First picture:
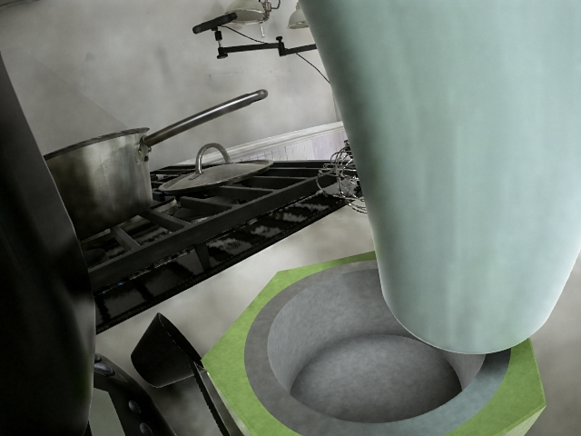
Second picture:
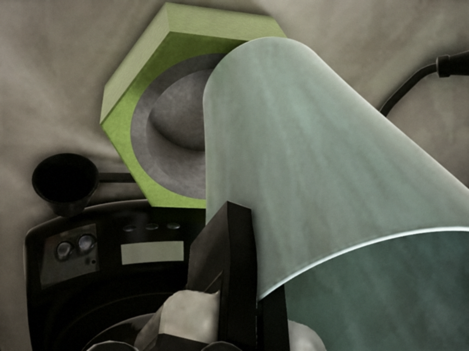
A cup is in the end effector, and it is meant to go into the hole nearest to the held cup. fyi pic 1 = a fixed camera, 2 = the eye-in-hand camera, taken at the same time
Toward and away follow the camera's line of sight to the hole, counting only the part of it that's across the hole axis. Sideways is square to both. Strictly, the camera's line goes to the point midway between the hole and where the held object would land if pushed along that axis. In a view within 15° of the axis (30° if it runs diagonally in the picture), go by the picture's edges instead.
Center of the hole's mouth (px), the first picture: (377, 325)
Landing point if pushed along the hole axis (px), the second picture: (262, 88)
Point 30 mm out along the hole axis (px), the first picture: (374, 236)
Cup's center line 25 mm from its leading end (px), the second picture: (278, 123)
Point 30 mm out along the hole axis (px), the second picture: (225, 168)
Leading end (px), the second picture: (264, 93)
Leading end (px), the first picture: (468, 287)
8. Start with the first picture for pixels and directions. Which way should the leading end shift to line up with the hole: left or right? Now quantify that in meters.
0.028 m left
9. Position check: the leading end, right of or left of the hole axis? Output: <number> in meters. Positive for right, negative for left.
0.028
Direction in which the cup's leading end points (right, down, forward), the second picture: [-0.18, -0.64, 0.75]
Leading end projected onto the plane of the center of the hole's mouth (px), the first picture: (466, 300)
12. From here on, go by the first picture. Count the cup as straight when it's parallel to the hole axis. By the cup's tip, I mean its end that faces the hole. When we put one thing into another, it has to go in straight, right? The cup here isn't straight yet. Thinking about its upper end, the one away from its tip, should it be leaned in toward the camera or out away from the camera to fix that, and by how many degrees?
Out away from the camera, 5 degrees.
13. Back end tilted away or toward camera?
toward
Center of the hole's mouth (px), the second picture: (216, 133)
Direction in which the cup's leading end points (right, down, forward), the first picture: [0.20, 0.90, 0.39]
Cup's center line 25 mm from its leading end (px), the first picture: (477, 217)
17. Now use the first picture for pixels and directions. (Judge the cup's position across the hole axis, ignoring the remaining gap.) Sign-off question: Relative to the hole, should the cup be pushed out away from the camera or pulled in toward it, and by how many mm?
In toward the camera, 15 mm
